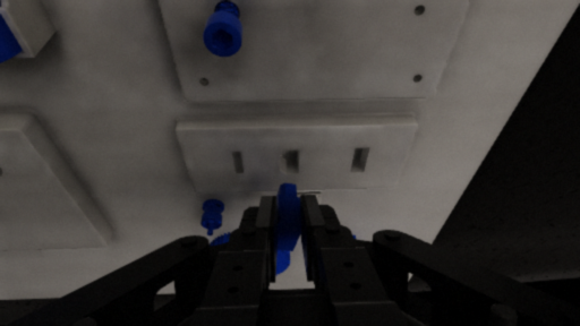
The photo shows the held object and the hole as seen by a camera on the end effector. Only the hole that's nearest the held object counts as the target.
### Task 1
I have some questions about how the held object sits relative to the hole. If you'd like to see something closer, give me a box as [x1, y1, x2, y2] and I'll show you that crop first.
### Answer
[210, 140, 370, 300]
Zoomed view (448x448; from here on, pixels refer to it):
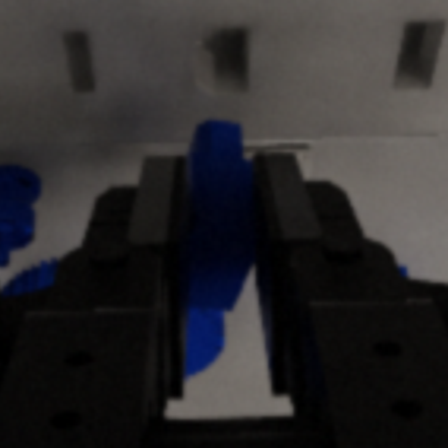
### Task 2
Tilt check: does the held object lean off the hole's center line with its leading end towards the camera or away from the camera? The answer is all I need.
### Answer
Away
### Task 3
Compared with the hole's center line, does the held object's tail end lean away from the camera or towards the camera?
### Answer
Towards
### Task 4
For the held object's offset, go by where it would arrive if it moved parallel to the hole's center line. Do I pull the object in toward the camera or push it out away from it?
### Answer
Pull it in toward the camera, 7 mm.
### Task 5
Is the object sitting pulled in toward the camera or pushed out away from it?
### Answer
Pushed out away from the camera, 7 mm.
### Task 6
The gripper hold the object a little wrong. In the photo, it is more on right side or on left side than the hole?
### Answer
Left side
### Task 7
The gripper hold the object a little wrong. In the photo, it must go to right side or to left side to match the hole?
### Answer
Right side
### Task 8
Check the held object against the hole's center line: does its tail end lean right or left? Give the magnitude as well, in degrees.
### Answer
0°
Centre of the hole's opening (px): (223, 63)
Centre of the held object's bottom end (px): (209, 151)
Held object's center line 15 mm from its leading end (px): (211, 215)
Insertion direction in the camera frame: [-0.04, -0.74, 0.67]
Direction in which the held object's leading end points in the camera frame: [-0.04, -0.68, 0.74]
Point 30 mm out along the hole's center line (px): (230, 195)
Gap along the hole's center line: 15 mm
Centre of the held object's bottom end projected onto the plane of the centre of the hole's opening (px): (207, 89)
